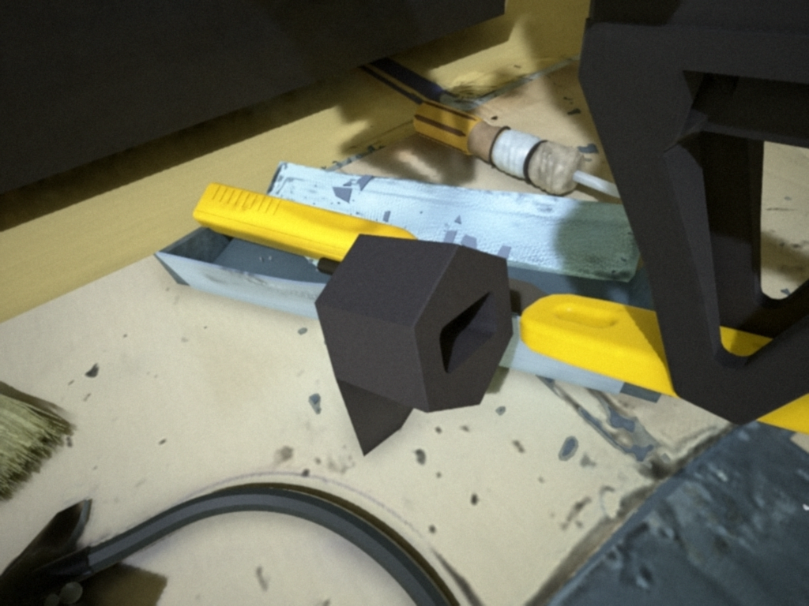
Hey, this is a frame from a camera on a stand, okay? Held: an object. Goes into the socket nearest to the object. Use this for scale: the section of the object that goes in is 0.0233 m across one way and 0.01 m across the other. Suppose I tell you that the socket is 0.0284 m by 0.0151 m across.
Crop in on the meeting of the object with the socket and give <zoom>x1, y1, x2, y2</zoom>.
<zoom>320, 190, 730, 600</zoom>
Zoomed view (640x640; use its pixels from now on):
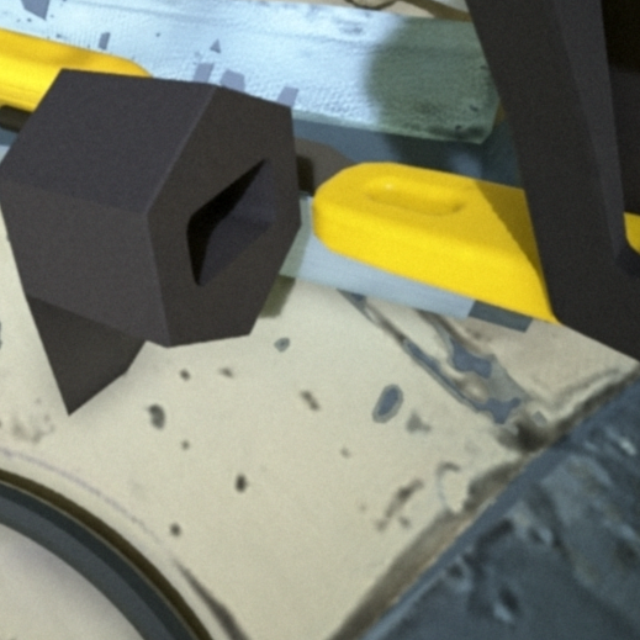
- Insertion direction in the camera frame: [-0.75, -0.16, 0.64]
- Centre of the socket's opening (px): (235, 220)
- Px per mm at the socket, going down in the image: 5.4

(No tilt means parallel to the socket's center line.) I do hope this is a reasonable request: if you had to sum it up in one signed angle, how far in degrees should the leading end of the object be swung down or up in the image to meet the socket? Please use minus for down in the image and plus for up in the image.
-4°
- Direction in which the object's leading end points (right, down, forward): [-0.68, -0.21, 0.71]

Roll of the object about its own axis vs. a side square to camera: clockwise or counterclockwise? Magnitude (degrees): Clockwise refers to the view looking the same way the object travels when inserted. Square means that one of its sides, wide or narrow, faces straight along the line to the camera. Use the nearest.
33° counterclockwise

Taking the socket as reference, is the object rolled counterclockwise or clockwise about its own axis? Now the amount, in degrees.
0°
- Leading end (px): (329, 197)

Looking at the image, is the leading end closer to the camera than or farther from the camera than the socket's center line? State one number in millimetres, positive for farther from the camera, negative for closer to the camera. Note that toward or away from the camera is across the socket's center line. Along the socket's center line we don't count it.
16.5
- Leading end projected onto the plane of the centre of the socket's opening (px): (286, 188)

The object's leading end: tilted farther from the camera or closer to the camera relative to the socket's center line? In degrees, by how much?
5° farther
